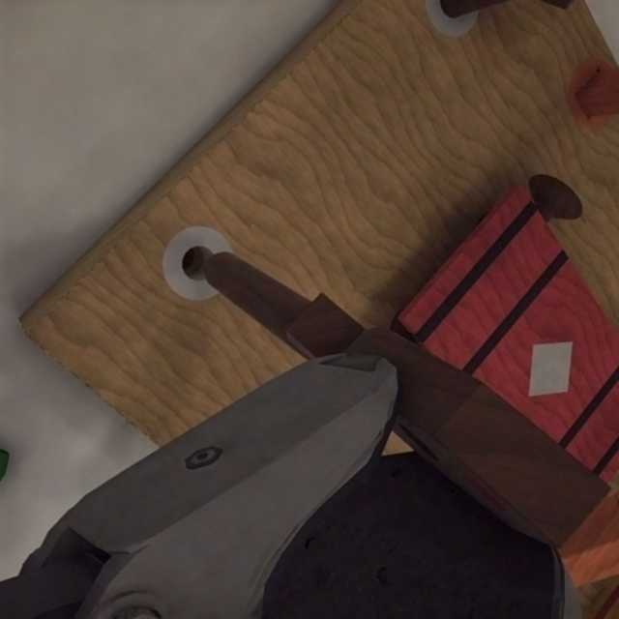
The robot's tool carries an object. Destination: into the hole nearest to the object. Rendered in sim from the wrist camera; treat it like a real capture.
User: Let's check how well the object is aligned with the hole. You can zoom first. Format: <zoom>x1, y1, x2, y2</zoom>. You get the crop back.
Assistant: <zoom>110, 150, 280, 320</zoom>
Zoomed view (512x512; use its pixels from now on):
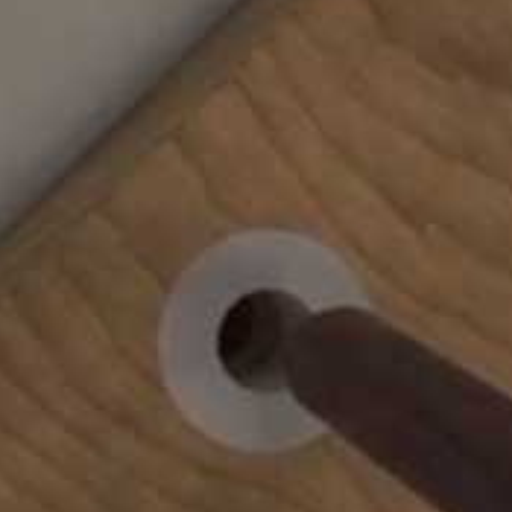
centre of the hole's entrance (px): (268, 341)
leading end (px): (328, 354)
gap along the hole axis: 28 mm
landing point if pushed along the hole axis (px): (241, 323)
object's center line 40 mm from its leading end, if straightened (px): (495, 413)
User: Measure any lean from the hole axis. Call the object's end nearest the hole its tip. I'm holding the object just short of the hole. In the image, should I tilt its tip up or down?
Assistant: Down
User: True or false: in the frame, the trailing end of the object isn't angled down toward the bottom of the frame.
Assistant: False
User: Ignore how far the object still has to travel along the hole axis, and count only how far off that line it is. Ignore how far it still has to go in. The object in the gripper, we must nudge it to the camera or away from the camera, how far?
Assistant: Away from the camera, 4 mm.
